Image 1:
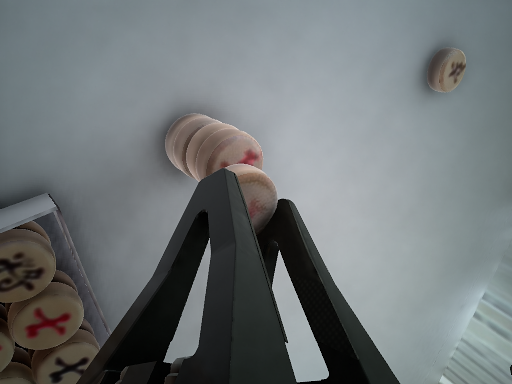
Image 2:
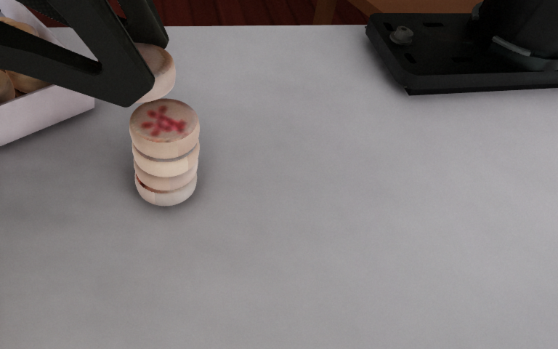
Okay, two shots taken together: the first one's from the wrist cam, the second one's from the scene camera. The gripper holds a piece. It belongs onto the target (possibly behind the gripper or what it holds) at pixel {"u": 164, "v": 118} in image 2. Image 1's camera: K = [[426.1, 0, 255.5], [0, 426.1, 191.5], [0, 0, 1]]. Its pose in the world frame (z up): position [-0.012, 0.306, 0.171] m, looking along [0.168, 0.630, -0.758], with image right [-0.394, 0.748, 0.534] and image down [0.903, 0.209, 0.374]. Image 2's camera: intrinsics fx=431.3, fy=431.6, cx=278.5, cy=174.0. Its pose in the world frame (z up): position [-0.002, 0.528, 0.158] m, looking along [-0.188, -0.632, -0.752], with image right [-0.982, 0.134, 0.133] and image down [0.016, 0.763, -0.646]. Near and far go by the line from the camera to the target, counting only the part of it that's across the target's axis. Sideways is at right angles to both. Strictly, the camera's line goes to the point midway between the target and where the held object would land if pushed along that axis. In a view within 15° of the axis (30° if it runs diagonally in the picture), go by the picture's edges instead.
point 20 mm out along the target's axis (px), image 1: (265, 186)
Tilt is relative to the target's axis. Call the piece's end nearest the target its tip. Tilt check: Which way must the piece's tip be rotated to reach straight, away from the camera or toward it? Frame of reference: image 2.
The tip must be rotated 3.4° away from the camera.
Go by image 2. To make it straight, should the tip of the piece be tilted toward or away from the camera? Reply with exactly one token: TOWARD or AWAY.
AWAY
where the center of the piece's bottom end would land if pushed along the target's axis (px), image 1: (217, 184)
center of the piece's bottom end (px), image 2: (139, 83)
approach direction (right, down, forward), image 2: [-0.13, 0.65, 0.75]
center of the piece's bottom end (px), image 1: (233, 197)
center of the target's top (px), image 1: (236, 167)
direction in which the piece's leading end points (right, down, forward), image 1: [-0.48, -0.37, 0.79]
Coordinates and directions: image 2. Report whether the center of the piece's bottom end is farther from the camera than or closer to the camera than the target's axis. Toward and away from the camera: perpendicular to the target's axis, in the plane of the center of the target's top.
farther
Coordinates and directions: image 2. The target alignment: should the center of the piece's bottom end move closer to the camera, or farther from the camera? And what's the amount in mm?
closer, 6 mm
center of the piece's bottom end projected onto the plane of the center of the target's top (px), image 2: (142, 109)
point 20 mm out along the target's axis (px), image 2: (160, 75)
